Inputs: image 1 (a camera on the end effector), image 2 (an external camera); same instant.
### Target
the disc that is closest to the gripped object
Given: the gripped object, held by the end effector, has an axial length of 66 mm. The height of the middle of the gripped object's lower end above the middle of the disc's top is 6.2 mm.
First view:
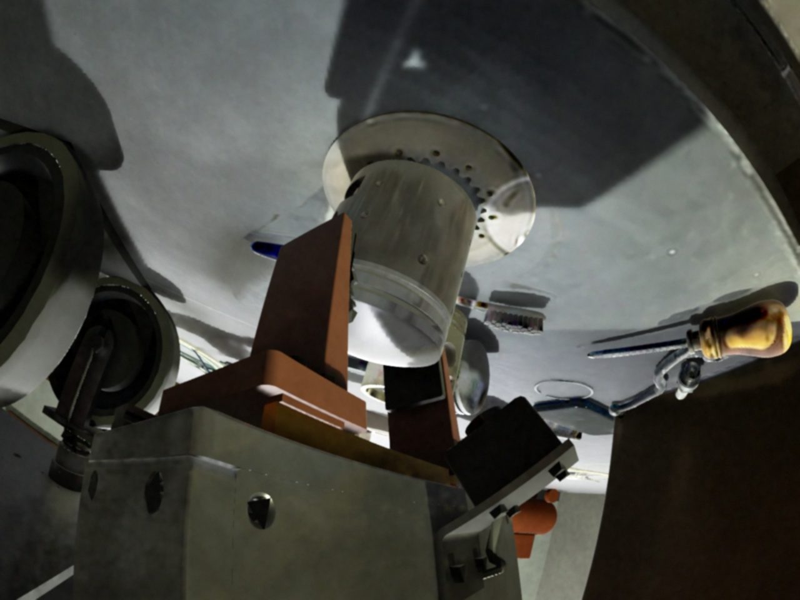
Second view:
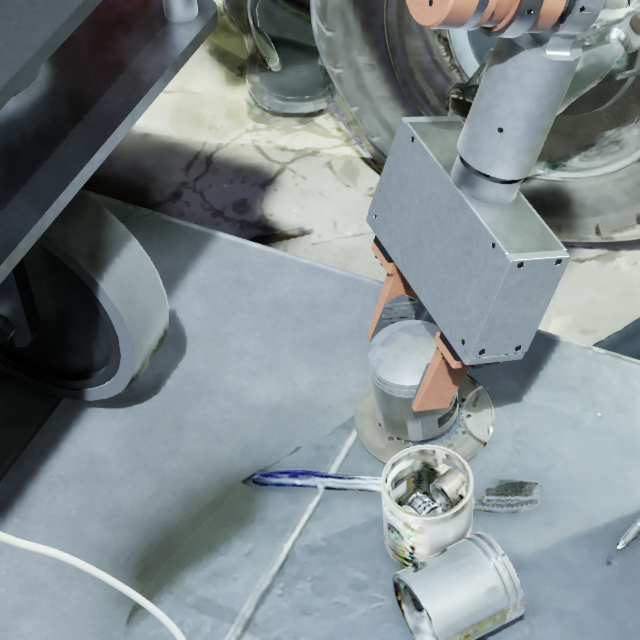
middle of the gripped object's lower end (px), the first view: x=411, y=210
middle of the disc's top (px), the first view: x=425, y=205
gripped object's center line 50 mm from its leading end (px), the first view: x=372, y=310
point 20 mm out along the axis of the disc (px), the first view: x=415, y=239
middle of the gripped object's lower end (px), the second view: x=417, y=407
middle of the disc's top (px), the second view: x=424, y=415
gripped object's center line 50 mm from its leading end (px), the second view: x=411, y=361
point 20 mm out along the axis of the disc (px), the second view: x=423, y=397
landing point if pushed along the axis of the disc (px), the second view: x=417, y=413
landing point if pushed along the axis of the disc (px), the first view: x=414, y=200
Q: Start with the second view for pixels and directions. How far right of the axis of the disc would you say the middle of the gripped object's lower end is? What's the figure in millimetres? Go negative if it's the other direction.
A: -4.8
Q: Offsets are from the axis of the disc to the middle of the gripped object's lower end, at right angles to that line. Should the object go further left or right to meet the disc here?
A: right
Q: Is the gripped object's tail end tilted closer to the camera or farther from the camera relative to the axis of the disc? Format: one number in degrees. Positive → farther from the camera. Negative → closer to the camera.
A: -1
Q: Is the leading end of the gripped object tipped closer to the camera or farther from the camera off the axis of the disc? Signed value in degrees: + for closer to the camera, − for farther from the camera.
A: -1
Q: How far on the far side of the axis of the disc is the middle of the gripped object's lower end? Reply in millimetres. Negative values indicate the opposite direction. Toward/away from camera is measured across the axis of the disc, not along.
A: +2.3
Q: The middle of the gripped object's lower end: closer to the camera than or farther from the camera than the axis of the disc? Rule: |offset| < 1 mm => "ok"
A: farther
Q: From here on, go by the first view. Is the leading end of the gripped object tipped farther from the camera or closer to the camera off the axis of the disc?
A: closer
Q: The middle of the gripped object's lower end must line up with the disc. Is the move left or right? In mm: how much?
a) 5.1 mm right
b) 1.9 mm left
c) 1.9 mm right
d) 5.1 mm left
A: a
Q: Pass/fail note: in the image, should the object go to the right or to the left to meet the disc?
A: To the right
